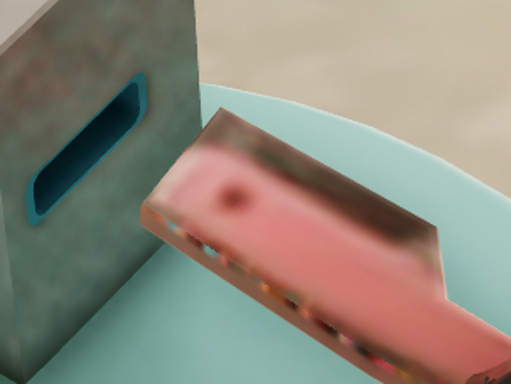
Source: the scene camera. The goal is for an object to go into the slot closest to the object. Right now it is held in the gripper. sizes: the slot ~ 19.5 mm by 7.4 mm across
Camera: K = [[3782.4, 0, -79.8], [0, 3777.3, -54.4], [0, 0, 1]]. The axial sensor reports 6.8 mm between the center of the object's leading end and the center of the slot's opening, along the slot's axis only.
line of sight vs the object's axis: 69 degrees

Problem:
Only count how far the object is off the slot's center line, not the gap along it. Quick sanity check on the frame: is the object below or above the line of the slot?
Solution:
Above

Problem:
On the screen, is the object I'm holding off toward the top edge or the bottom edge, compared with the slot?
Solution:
top
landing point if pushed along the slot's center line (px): (131, 137)
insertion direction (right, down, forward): [-0.76, -0.42, 0.50]
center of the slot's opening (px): (87, 148)

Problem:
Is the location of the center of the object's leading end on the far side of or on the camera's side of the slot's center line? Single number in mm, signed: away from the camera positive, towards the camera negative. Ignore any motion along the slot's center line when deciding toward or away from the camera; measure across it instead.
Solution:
8.7

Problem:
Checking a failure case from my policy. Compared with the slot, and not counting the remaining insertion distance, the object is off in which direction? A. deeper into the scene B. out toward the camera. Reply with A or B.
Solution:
A
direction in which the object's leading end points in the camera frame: [-0.78, -0.44, 0.44]

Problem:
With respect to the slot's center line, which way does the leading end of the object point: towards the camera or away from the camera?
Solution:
towards

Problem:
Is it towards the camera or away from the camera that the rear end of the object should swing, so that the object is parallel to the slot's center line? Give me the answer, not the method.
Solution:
towards
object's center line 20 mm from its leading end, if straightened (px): (315, 240)
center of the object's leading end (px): (176, 162)

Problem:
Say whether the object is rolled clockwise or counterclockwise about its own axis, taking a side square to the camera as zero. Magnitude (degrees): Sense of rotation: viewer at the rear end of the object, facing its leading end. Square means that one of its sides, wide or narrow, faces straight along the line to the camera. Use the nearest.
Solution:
32 degrees clockwise
